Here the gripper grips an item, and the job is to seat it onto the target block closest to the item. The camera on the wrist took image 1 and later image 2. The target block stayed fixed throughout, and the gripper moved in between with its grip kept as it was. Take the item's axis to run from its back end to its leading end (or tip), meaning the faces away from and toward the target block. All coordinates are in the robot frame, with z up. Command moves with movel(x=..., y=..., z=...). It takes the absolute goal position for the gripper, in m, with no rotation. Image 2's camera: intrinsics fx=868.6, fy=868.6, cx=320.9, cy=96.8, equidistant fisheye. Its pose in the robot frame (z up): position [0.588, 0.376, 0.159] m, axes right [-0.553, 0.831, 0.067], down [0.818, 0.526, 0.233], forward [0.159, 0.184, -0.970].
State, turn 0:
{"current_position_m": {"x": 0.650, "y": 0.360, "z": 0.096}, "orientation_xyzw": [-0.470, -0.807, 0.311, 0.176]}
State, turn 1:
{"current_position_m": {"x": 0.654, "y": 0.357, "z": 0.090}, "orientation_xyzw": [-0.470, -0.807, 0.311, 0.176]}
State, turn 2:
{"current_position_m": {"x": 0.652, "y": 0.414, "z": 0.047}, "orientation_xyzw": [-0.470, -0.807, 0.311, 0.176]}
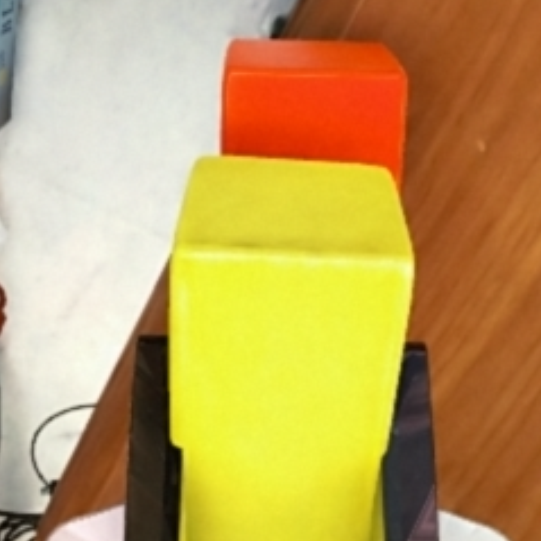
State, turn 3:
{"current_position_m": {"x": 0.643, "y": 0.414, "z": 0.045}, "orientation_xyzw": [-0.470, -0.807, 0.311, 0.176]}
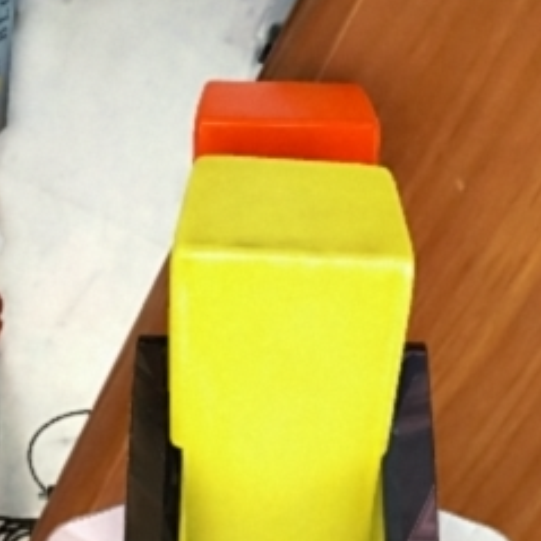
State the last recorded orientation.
[-0.470, -0.807, 0.311, 0.176]

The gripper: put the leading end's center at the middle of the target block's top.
movel(x=0.640, y=0.412, z=0.039)

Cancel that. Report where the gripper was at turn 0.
{"x": 0.650, "y": 0.360, "z": 0.096}

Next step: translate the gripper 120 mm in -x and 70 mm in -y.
movel(x=0.523, y=0.344, z=0.045)
